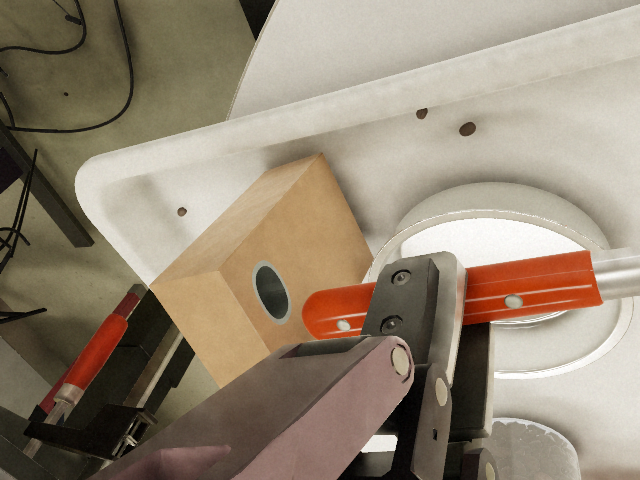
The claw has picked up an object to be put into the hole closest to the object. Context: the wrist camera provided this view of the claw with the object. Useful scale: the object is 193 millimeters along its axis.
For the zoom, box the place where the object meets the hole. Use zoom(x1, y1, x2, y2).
zoom(200, 200, 400, 400)
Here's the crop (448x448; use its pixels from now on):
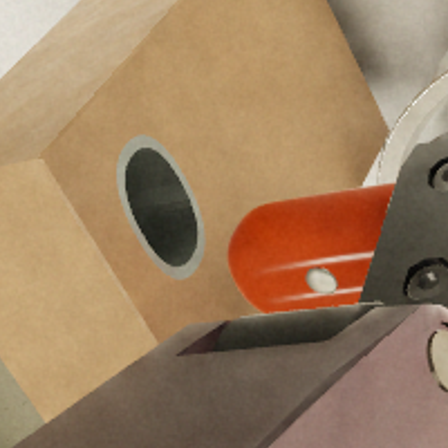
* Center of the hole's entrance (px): (162,207)
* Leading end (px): (238,268)
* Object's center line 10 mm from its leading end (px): (295,260)
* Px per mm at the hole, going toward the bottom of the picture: 6.8
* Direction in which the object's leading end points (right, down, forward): [-0.82, 0.20, 0.53]

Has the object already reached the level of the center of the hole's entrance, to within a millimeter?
No
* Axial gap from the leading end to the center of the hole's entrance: 9.1 mm
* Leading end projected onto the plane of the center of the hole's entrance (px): (189,275)
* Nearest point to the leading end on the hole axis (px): (211,198)
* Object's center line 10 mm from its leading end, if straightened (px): (295,260)

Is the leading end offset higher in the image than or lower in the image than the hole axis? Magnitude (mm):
10.5 mm lower

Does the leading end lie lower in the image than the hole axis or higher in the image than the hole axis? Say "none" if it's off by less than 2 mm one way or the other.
Lower

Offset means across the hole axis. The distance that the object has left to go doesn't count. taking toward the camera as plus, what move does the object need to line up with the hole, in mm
+4.1 mm

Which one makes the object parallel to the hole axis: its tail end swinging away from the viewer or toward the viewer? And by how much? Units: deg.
0°
